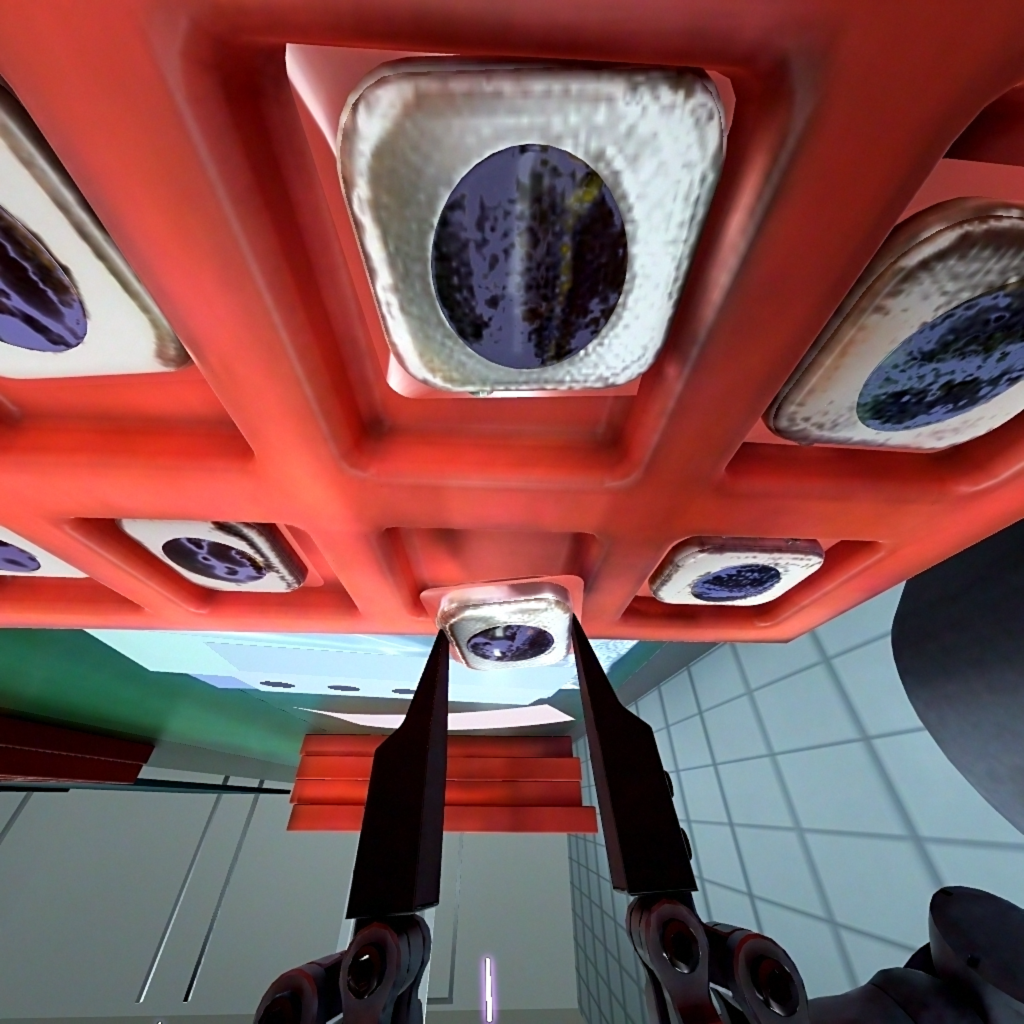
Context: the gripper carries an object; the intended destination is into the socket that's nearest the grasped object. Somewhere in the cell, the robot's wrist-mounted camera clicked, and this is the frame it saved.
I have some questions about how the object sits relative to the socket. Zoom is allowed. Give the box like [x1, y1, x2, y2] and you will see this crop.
[230, 290, 700, 760]
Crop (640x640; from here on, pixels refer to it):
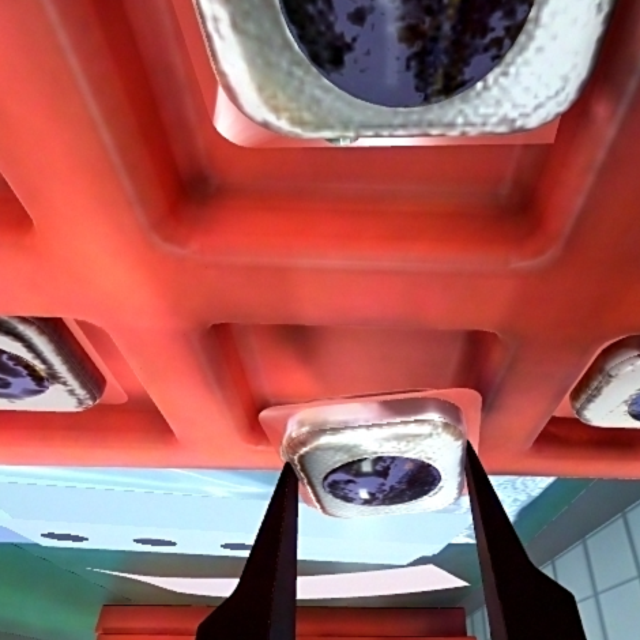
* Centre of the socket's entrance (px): [355, 402]
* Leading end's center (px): [379, 441]
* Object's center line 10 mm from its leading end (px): [381, 483]
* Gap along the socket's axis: 5.6 mm
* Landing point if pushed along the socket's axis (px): [380, 419]

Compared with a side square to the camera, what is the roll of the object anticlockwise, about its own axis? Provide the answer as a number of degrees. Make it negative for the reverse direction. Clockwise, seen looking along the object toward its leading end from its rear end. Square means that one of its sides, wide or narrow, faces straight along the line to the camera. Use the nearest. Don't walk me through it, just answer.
5

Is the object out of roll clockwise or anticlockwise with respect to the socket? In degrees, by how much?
Anticlockwise, 9°

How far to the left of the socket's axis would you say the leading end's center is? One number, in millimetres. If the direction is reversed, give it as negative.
-5.9

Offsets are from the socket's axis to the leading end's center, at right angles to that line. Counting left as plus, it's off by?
-5.9 mm

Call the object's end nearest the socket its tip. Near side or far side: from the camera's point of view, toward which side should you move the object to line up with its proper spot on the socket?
Near side

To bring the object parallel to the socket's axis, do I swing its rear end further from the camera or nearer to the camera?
Further

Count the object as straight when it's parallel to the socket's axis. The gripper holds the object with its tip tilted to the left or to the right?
The tip is tilted to the left.

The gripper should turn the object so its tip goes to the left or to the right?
So the tip goes to the right.
